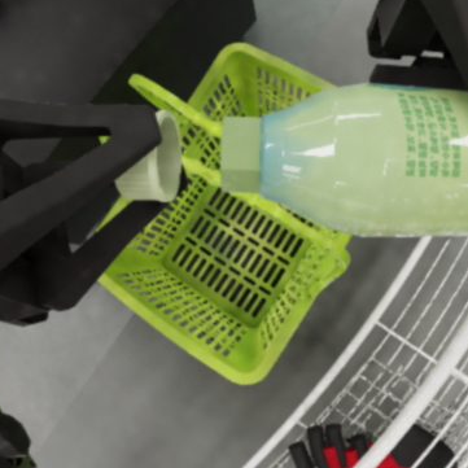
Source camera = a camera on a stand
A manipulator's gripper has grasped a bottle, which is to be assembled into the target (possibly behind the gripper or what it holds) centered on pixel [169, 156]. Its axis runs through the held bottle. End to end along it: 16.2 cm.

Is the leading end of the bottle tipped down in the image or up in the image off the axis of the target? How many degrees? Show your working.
Leading end at [223, 154]
50 mm back along its center line: [367, 159]
If it were straight, that would be at [370, 152]
The difference has a component of 7.7 px down in the image
At about 2.93 px/mm, that's 7.7 / 2.93 = 2.6 mm
Its back end leans asin(2.6 / 50) = 3° that way, so its leading end points up in the image
So: Up, 3 degrees
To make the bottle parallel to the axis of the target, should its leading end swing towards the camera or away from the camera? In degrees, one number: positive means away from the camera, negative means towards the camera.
+5
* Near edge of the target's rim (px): [156, 156]
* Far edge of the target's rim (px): [179, 155]
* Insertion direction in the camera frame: [-0.99, 0.02, 0.17]
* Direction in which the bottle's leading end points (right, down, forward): [-1.00, -0.03, 0.09]
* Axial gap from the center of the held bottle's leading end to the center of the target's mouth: 19.4 mm
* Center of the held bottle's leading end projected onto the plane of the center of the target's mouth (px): [169, 155]
